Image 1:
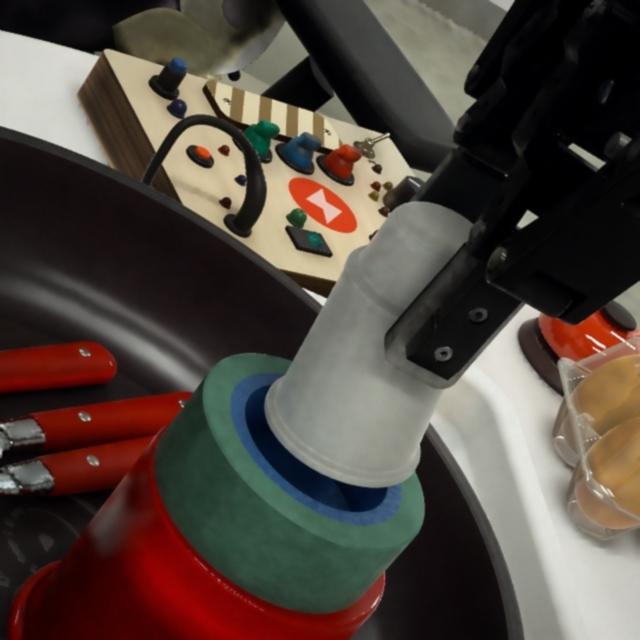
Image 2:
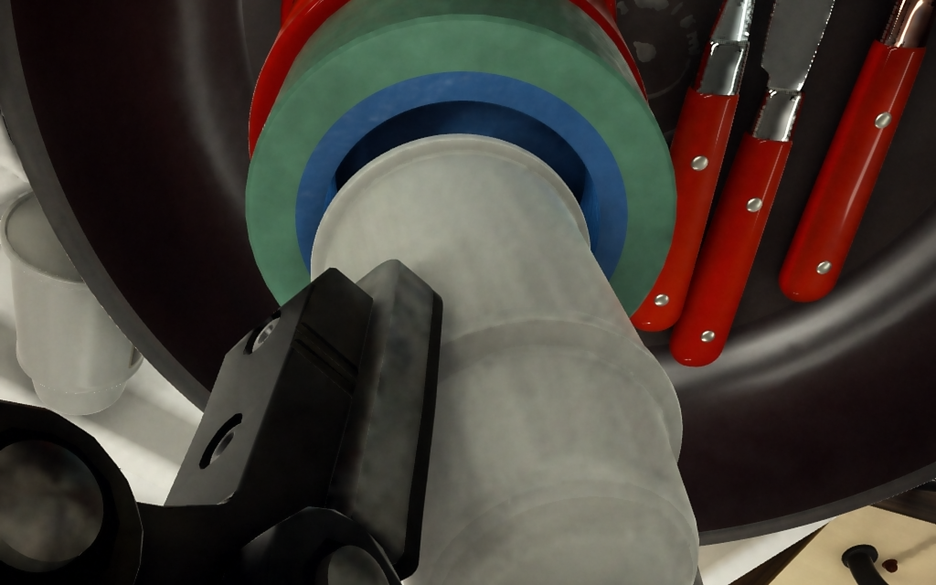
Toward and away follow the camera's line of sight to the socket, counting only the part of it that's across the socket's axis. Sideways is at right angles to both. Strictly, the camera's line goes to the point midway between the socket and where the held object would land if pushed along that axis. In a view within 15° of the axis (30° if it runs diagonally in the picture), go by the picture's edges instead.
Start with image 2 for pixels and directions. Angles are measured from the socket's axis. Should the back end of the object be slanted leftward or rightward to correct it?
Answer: It should be slanted leftward.

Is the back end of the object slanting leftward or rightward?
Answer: It slants rightward.

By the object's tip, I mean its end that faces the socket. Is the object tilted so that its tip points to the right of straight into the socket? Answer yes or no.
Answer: no

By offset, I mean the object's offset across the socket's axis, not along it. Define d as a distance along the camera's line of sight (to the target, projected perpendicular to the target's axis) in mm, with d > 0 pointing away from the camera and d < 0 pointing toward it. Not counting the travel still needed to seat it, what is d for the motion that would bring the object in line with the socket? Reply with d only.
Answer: -2

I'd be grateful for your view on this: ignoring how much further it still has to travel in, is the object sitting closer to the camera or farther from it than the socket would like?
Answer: farther

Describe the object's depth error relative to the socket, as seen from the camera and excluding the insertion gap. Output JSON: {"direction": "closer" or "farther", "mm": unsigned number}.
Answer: {"direction": "farther", "mm": 2}

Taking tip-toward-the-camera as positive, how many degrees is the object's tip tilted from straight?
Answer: -7 degrees

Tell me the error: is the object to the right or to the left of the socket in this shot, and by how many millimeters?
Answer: To the left, 2 millimeters

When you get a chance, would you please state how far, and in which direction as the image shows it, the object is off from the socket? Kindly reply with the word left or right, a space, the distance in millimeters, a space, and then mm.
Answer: left 2 mm

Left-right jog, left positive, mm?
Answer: -2 mm
